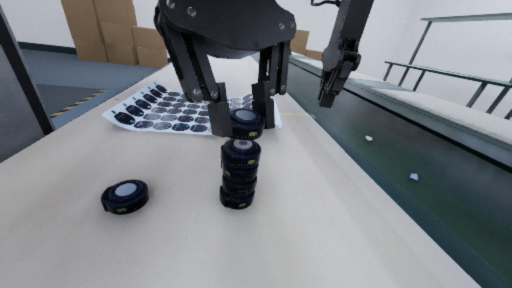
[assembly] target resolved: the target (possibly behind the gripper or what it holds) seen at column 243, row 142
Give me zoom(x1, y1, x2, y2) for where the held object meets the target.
zoom(190, 80, 290, 180)
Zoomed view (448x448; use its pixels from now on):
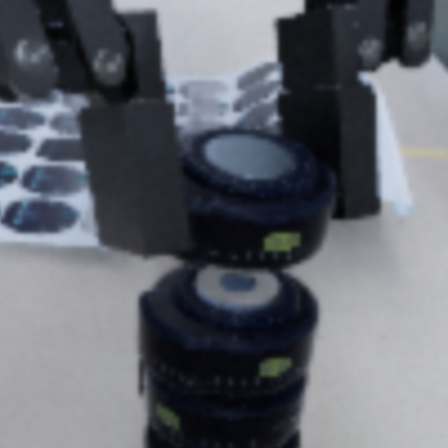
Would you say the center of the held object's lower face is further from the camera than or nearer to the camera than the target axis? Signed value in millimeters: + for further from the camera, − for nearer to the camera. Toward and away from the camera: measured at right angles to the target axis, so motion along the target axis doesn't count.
0
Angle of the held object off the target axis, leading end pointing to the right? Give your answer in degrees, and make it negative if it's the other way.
-2
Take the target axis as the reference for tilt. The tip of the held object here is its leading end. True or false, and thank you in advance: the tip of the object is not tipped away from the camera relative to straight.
False
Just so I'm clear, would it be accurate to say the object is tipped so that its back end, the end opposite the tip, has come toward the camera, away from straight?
Yes
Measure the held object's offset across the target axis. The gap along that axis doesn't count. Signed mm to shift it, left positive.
-2 mm
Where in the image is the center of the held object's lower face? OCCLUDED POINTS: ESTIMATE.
[233, 222]
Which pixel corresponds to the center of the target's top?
[237, 281]
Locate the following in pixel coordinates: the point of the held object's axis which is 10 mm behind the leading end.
[241, 168]
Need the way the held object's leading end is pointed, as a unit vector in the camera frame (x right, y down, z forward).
[-0.17, 0.81, 0.56]
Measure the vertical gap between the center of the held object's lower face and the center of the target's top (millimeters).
11 mm
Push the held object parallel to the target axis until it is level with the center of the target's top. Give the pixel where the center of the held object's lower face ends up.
[228, 279]
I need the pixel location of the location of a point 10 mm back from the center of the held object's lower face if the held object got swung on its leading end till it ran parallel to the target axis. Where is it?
[239, 165]
